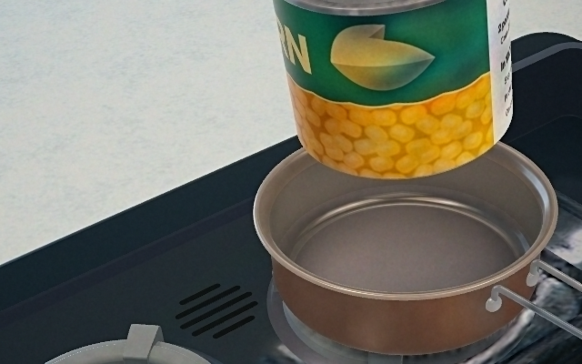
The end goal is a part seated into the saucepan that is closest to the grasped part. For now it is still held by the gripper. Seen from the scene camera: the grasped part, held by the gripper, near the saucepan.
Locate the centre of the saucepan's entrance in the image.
[404, 200]
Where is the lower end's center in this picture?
[403, 115]
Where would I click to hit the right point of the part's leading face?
[512, 105]
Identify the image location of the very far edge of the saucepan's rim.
[402, 126]
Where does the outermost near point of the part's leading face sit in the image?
[405, 180]
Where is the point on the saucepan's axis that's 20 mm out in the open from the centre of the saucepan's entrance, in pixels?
[402, 148]
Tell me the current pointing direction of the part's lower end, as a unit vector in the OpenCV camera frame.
[0.15, 0.79, 0.59]
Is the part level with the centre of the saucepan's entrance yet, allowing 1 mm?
no
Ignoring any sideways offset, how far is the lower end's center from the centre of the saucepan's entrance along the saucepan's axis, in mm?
32 mm
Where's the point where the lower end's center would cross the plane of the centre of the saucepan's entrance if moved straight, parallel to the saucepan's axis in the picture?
[405, 200]
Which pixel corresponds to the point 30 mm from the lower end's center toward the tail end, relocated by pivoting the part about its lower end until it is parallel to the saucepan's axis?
[401, 27]
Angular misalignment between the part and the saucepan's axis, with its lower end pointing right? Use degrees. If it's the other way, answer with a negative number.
4
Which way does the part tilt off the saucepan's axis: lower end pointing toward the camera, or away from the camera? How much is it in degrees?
away, 3 degrees
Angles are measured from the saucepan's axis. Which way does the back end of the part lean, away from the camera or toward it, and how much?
Toward the camera, 3 degrees.
